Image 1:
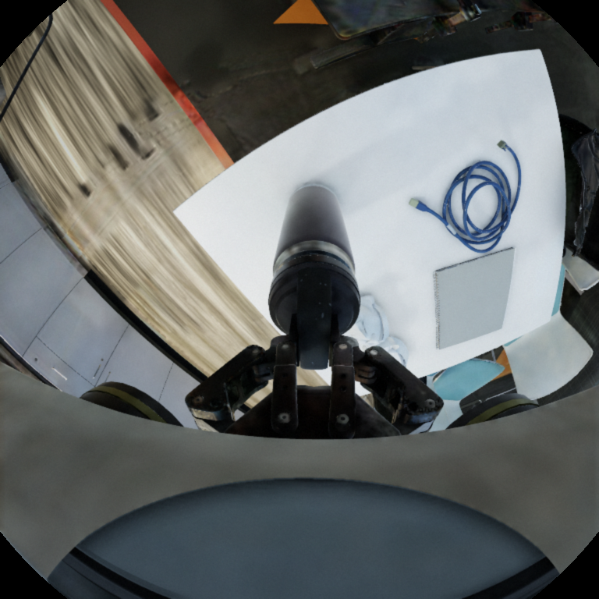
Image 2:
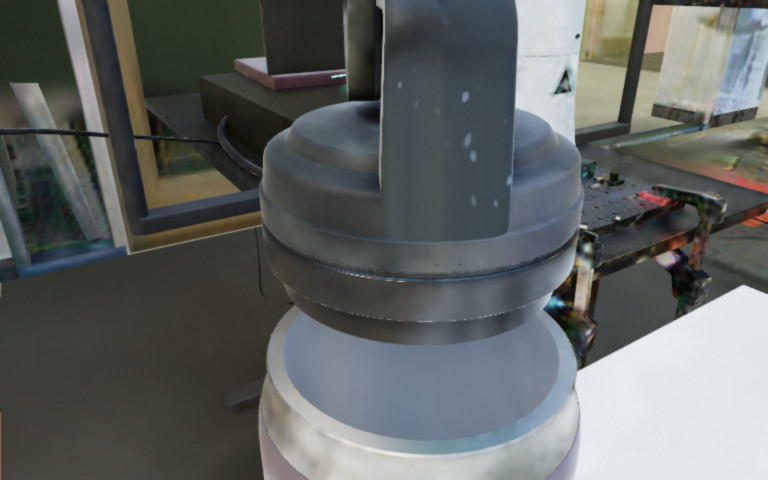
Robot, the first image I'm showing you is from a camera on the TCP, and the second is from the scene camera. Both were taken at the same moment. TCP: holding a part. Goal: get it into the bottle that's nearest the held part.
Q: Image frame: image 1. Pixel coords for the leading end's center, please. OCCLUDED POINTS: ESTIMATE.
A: (314,287)

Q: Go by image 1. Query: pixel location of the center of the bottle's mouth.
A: (314,284)

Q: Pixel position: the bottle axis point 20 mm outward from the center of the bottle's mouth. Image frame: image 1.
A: (314,298)

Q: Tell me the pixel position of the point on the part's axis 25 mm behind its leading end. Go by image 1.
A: (314,305)

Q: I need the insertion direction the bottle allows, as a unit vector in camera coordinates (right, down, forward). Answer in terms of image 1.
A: [0.04, -0.65, 0.76]

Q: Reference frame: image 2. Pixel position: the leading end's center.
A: (416,266)

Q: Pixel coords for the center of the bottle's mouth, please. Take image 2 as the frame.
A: (419,339)

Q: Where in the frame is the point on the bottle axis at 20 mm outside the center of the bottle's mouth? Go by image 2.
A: (421,271)

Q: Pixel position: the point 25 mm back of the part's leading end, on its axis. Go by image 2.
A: (419,176)

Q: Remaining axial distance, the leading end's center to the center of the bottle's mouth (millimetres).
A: 16.1 mm

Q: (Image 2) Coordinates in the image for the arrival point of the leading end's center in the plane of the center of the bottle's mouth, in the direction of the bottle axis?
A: (415,318)

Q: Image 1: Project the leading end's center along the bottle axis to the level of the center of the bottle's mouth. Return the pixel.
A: (314,276)

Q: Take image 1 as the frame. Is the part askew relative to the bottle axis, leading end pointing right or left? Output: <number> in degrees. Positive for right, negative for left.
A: 0

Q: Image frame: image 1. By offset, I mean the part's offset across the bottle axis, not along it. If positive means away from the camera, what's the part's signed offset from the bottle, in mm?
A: -9.8 mm

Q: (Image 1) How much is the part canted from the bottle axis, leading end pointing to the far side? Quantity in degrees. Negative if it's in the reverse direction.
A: 0
